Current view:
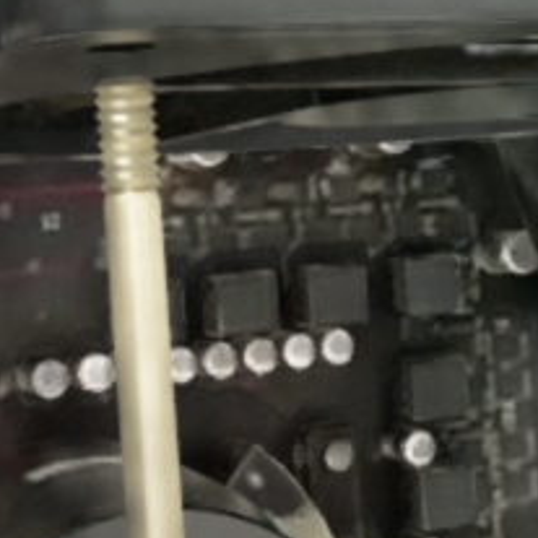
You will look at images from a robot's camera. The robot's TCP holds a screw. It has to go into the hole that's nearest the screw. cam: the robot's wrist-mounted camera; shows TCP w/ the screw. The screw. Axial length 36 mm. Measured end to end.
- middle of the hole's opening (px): [121, 47]
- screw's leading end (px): [123, 77]
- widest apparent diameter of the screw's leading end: 61 px
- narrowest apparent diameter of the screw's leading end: 2 px
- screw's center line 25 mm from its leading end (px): [154, 514]
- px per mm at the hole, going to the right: 17.4
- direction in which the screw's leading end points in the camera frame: [-0.07, -1.00, -0.04]
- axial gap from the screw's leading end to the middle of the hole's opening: 2 mm
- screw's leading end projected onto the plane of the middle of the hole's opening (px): [120, 43]
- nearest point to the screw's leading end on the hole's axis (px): [124, 80]
